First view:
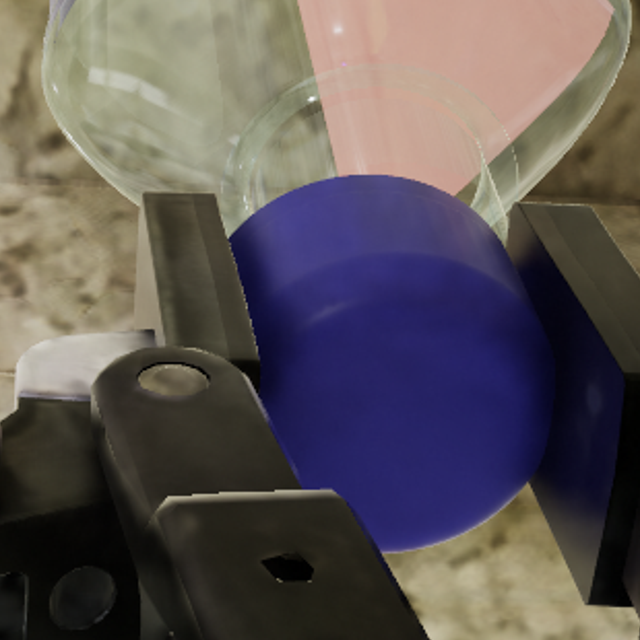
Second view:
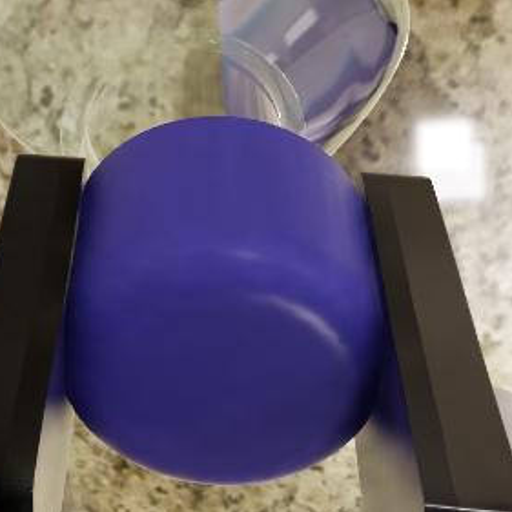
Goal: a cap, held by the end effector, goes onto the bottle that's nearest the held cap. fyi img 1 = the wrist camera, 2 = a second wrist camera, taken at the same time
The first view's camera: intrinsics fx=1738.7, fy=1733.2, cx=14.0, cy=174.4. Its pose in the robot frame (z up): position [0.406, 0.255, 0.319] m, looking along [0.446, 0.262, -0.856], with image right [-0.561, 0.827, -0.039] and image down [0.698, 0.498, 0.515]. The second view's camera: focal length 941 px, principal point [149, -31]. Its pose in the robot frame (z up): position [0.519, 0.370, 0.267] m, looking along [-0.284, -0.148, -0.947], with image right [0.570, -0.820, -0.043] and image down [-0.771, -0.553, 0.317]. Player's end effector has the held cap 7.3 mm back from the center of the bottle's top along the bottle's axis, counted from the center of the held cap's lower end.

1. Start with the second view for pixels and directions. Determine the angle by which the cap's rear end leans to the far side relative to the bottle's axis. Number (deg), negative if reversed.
6.5
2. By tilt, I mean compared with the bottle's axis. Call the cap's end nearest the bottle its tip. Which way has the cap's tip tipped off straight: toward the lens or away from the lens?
Toward the lens, by 6.5°.
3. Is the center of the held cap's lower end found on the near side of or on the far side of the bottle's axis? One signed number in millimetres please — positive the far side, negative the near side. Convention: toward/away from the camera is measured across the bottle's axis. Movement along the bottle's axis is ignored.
-1
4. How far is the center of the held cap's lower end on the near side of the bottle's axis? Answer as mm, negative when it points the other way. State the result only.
1
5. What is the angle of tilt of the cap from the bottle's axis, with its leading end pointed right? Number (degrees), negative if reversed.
1.4
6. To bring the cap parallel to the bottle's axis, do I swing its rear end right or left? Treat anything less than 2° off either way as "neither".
neither
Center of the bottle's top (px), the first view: [387, 270]
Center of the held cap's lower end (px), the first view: [355, 318]
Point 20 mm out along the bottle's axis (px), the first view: [419, 394]
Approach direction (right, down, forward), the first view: [0.04, -0.52, 0.86]
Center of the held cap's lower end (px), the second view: [219, 236]
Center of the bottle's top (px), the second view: [181, 202]
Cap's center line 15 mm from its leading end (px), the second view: [219, 346]
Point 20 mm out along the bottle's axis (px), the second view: [179, 319]
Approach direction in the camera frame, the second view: [0.04, -0.32, 0.95]
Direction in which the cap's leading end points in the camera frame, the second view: [0.06, -0.42, 0.90]
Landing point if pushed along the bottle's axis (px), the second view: [217, 198]
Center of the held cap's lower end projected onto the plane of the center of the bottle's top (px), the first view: [346, 275]
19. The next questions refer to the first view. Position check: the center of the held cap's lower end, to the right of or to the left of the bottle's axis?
Left
